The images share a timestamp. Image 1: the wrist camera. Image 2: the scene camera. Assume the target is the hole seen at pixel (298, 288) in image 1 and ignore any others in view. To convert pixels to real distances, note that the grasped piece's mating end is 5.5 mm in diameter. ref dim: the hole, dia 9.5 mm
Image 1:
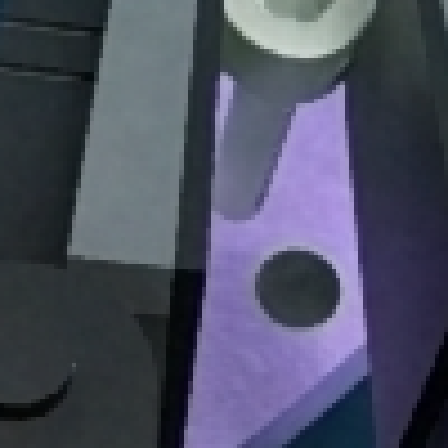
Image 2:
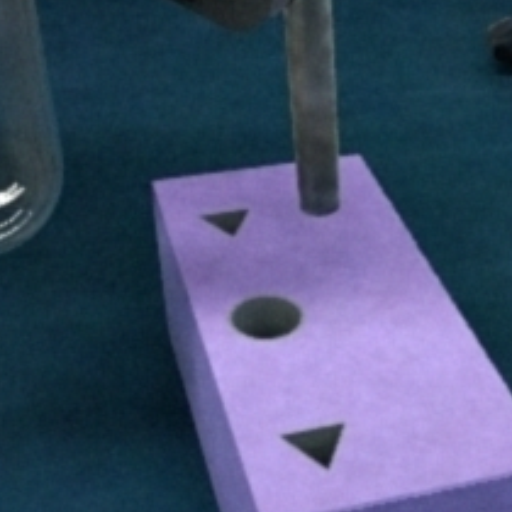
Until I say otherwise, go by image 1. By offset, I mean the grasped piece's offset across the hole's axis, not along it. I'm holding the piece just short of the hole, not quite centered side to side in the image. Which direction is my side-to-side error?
Leftward.
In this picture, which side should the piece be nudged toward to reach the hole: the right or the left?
It should be nudged toward the right.
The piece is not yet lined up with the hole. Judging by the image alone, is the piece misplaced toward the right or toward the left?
Toward the left
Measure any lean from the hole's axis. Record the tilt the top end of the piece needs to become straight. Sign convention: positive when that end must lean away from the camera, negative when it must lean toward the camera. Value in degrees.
3.9°
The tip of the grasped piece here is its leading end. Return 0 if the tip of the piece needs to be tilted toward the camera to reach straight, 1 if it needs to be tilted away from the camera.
0
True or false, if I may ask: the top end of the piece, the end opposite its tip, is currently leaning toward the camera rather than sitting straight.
True
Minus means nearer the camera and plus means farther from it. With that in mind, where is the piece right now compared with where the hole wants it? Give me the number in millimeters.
+1.5 mm
